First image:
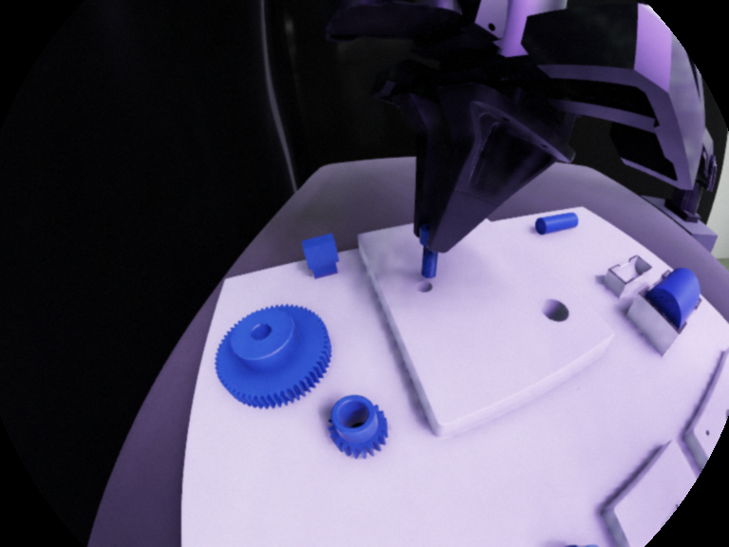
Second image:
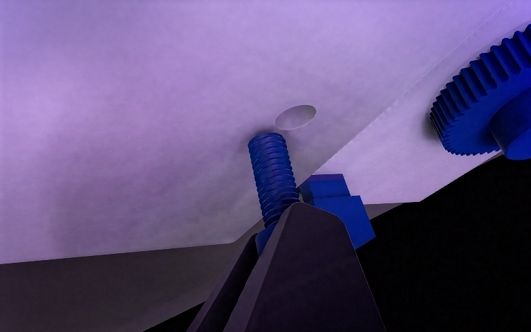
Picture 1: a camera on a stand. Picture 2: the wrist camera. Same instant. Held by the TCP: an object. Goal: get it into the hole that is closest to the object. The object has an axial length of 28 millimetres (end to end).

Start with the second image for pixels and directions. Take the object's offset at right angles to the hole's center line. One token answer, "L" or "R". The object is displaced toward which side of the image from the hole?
L
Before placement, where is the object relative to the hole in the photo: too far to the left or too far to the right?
It's too far to the left.
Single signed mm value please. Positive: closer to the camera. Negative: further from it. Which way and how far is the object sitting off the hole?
-1.0
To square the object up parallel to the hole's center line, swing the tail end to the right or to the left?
right
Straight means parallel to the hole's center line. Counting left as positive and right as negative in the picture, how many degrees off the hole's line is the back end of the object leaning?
3°
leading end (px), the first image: [428, 274]
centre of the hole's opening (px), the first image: [424, 286]
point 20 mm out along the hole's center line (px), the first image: [424, 255]
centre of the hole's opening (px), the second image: [295, 118]
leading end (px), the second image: [266, 142]
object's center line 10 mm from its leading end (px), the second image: [276, 183]
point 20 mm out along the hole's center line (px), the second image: [326, 202]
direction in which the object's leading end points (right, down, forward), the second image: [-0.21, -0.88, 0.43]
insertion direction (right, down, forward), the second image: [-0.27, -0.87, 0.42]
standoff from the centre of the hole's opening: 2.6 mm
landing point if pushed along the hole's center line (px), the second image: [263, 131]
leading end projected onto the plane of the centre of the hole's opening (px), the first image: [428, 278]
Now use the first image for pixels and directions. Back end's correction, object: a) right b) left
b
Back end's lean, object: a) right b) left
a
